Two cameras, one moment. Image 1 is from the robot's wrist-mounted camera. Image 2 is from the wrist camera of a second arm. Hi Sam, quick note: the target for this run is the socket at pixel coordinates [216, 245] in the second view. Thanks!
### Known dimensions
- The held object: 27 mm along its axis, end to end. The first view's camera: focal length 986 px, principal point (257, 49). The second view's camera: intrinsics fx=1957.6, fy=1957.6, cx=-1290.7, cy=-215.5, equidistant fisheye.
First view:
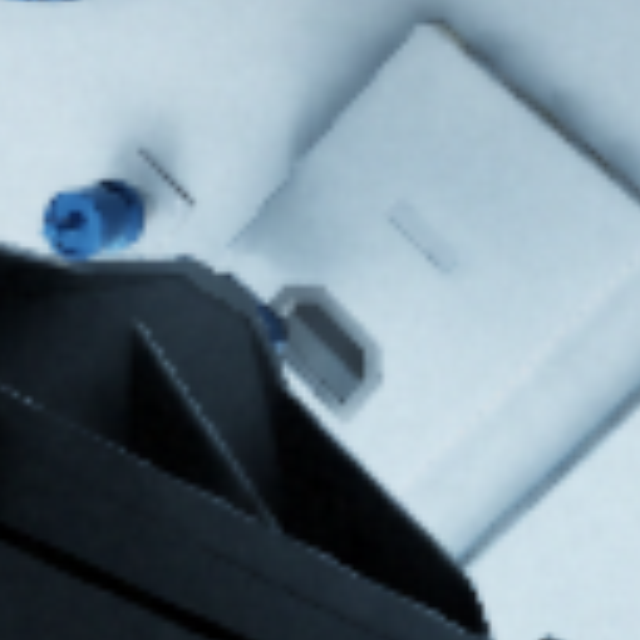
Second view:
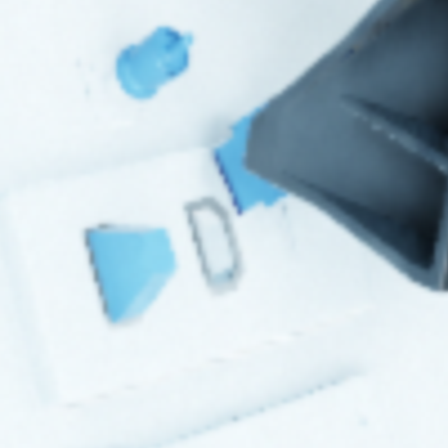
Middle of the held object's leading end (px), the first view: (244, 313)
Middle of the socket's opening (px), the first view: (322, 345)
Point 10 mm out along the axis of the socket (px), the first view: (302, 361)
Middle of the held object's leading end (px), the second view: (234, 179)
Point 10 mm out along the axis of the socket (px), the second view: (243, 231)
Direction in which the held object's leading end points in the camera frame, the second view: [-0.06, 0.54, 0.84]
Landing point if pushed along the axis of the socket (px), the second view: (201, 197)
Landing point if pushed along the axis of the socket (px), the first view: (272, 297)

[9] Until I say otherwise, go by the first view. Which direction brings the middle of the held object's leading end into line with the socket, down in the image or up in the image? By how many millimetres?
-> Down, 7 mm

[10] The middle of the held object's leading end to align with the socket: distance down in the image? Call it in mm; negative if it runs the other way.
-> 7
